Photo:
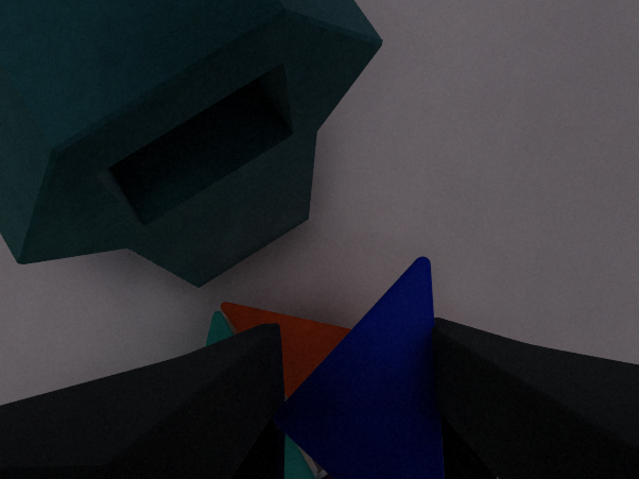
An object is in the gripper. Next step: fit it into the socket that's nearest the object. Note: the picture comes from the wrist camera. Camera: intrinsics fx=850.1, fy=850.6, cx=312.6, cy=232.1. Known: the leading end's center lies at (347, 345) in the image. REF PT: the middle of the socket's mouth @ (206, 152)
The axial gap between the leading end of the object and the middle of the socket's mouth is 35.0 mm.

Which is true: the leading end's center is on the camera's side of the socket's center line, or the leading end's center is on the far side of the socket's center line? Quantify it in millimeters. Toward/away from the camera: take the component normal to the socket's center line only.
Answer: 2.0 mm to the camera's side
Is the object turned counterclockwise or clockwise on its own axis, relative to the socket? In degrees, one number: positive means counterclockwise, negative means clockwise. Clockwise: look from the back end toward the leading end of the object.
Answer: 0
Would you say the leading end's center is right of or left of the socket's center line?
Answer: Right
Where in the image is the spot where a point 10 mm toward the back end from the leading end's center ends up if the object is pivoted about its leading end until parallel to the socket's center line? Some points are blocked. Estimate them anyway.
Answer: (387, 408)
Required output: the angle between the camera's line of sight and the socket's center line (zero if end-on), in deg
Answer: 71
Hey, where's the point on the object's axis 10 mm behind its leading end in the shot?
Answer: (402, 396)
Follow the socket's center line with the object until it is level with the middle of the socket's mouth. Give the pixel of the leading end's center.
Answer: (215, 141)
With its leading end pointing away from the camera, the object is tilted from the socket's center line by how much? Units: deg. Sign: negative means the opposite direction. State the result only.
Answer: 1
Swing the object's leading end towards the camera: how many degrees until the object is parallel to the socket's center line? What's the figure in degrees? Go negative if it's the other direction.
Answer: 1
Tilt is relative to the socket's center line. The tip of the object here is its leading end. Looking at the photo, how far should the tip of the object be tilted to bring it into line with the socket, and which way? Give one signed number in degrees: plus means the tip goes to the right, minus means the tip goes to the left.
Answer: 14°
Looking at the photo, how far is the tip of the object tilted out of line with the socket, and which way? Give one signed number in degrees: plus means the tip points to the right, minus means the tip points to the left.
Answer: -14°
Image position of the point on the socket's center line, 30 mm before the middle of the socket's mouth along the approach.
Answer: (316, 324)
